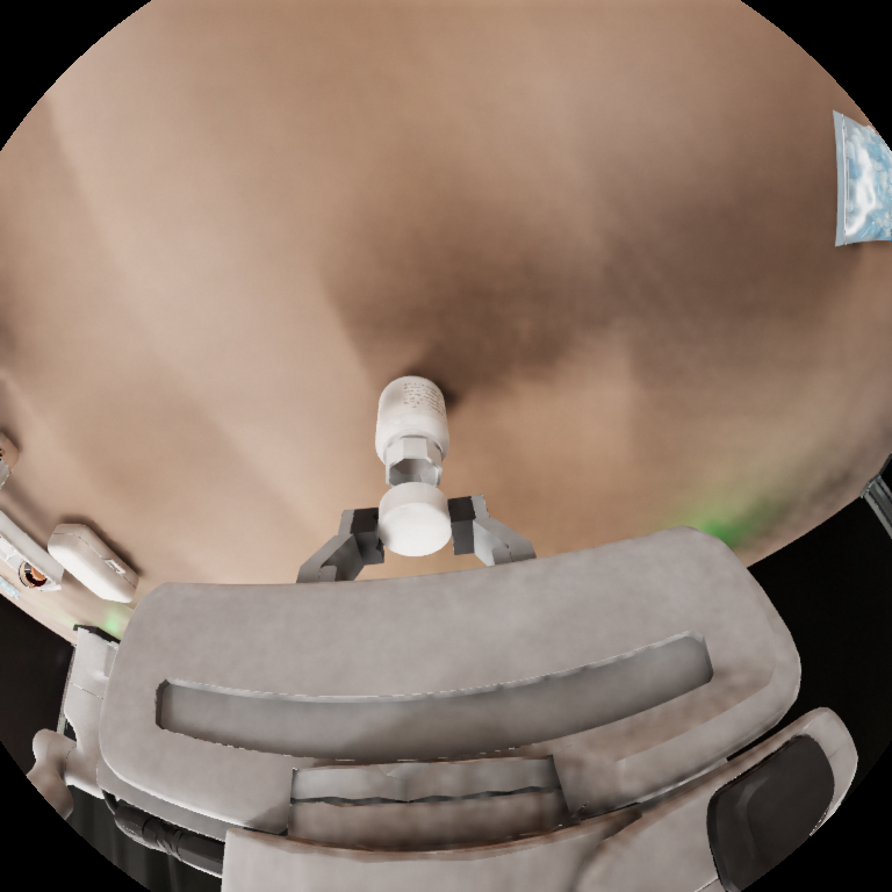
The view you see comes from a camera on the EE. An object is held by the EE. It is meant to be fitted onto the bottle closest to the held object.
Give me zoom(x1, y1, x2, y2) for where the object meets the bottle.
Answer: zoom(360, 440, 480, 560)
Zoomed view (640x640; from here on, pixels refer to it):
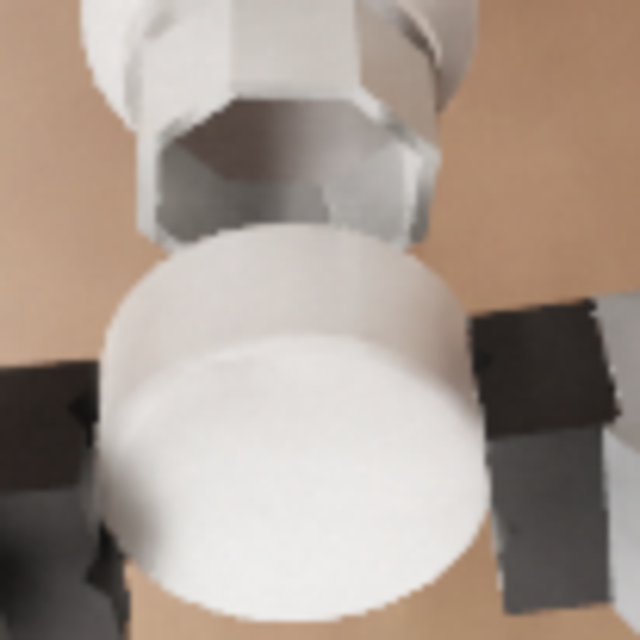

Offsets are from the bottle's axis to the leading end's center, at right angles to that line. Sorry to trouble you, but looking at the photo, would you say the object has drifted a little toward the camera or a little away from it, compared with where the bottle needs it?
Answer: away

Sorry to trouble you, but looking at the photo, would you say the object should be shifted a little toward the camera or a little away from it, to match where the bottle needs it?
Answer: toward

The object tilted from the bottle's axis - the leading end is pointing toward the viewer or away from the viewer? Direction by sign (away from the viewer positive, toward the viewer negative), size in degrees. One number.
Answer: 10

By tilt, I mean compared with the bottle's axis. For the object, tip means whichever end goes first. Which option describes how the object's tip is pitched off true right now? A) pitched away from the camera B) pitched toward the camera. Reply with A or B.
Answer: A

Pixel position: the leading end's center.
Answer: [290, 369]

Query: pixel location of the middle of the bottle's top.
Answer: [286, 192]

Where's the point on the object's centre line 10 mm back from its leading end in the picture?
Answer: [293, 457]

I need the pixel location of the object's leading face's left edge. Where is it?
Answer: [103, 374]

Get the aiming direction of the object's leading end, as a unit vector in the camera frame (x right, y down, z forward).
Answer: [-0.09, -0.53, 0.84]

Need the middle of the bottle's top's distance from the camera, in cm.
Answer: 15.0 cm

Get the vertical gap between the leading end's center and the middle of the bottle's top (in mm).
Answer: 6.5

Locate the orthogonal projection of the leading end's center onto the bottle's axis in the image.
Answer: [288, 256]

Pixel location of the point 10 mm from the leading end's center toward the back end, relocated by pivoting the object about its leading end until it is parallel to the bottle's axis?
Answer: [294, 472]

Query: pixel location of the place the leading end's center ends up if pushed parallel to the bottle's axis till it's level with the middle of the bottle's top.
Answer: [288, 306]
